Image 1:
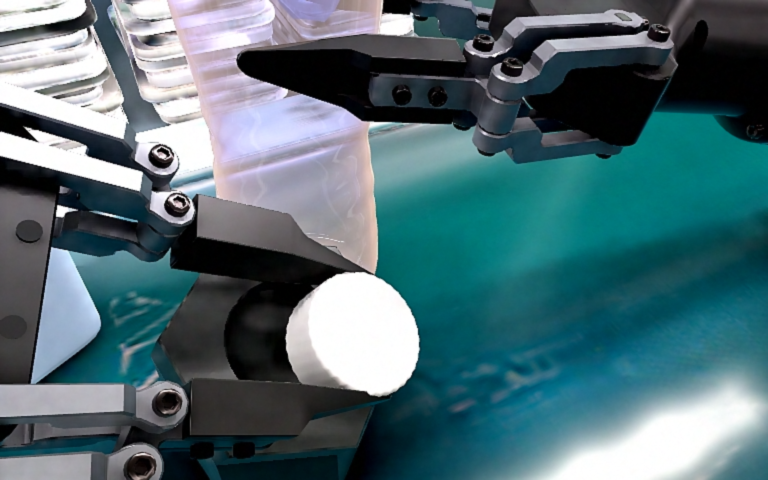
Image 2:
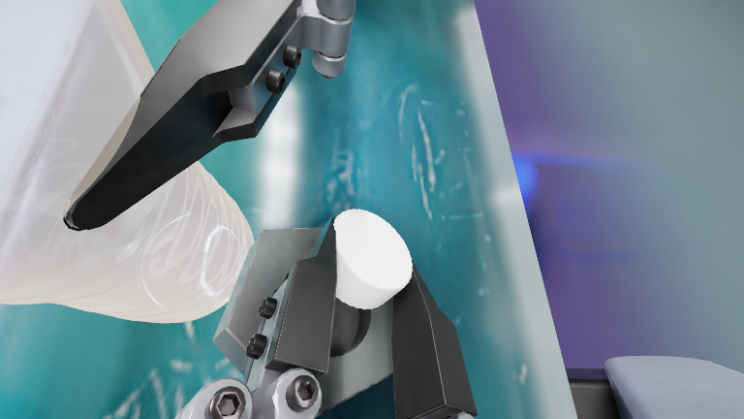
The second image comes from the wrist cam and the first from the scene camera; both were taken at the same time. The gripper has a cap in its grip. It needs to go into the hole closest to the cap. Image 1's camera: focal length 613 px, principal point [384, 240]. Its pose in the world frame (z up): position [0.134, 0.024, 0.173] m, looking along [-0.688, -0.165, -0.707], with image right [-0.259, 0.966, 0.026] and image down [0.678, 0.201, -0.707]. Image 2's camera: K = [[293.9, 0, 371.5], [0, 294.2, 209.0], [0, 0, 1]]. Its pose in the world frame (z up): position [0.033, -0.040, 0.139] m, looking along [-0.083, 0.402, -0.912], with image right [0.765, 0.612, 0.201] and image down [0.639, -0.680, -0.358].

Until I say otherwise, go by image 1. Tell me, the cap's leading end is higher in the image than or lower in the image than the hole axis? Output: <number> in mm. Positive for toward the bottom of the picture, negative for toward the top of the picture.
+2.5
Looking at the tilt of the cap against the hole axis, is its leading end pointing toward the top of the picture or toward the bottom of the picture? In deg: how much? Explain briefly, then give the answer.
Leading end at [341, 345]
10 mm back along its center line: [358, 335]
If it were straight, that would be at [354, 336]
The difference has a component of 1.1 px toward the top of the picture
At about 3.36 px/mm, that's 1.1 / 3.36 = 0.3 mm
Its back end leans asin(0.3 / 10) = 2° that way, so its leading end points toward the bottom of the picture
Final answer: Down, 2°
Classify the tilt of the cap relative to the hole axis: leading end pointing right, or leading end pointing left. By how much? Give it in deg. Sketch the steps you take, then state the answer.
Leading end at [341, 345]
10 mm back along its center line: [358, 335]
If it were straight, that would be at [354, 336]
The difference has a component of 4.3 px right
At about 3.25 px/mm, that's 4.3 / 3.25 = 1.3 mm
Its back end leans asin(1.3 / 10) = 7° that way, so its leading end points left
Final answer: Left, 7°
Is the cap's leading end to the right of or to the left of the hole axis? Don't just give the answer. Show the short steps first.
Leading end at [341, 345], hole at [289, 339]
Gap along the axis ≈ 8.4 mm
Pushed straight in, it lands at [331, 353]
Its miss has a component of 43.6 px right
Scale that way ≈ 3.13 px/mm
Offset = 43.6 / 3.13 = 13.9 mm
Final answer: Right
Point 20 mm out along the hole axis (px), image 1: [310, 319]
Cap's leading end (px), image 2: [354, 266]
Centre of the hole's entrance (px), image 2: [330, 301]
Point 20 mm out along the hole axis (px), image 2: [358, 282]
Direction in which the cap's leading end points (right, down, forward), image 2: [-0.57, 0.62, 0.53]
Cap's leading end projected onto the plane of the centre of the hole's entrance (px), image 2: [343, 274]
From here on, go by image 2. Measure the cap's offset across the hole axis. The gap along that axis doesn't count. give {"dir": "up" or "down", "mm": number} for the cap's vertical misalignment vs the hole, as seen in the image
{"dir": "up", "mm": 5.6}
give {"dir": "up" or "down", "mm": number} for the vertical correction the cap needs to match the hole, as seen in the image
{"dir": "down", "mm": 5.6}
